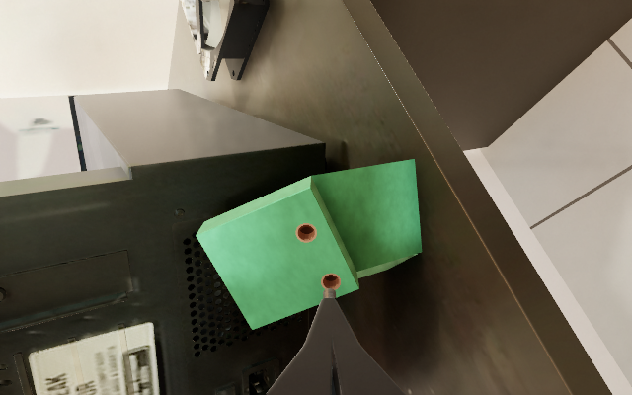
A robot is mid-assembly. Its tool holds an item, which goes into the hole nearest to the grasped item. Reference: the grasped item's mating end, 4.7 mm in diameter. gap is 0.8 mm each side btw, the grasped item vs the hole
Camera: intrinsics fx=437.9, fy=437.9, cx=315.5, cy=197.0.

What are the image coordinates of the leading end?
(329, 292)

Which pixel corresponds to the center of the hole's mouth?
(331, 281)

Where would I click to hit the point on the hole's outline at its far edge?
(331, 289)

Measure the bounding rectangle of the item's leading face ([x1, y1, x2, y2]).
[322, 287, 335, 297]

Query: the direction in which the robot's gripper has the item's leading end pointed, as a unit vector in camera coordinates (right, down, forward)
[0.00, -0.48, 0.87]

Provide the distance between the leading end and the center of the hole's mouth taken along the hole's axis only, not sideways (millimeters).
10.8

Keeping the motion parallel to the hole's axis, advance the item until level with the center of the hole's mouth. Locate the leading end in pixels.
(328, 277)

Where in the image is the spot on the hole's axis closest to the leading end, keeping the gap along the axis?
(331, 297)

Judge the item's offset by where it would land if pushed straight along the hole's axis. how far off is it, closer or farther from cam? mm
closer, 2.2 mm

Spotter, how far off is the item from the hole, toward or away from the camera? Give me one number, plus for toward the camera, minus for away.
+2.2 mm

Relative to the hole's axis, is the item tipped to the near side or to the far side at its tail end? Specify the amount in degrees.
Unclear from this view: somewhere between 2 degrees to the near side and 35 degrees to the far side. I'd look again from closer, or from another side.

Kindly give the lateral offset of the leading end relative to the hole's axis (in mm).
2.3
